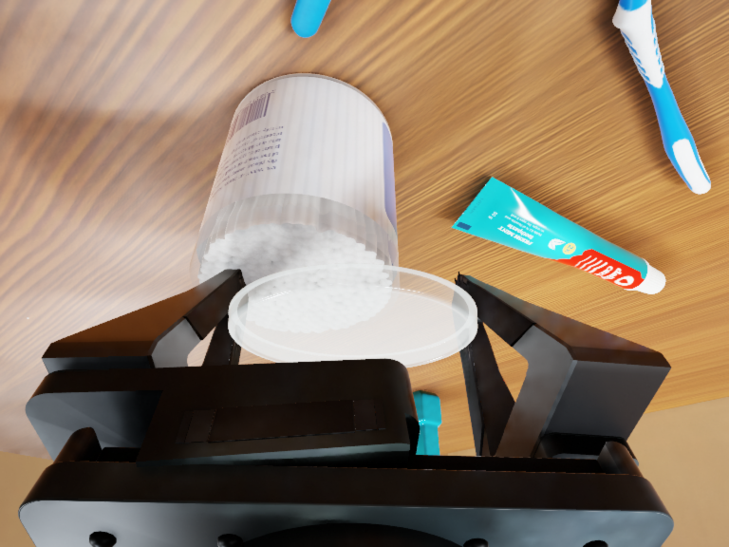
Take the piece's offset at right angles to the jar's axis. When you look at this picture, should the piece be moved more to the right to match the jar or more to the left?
left
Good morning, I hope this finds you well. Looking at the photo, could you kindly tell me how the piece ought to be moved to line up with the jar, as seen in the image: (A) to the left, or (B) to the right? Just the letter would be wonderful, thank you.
A
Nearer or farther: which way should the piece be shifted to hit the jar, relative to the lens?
Farther
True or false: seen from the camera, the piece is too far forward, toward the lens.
True
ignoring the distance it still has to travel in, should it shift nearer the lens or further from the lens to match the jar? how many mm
further from the lens, 8.1 mm
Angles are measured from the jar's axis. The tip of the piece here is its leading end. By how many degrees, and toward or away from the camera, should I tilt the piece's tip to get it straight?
8 degrees, away from the camera.
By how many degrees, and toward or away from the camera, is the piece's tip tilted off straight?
8 degrees, toward the camera.
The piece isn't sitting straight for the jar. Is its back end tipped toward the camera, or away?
Away
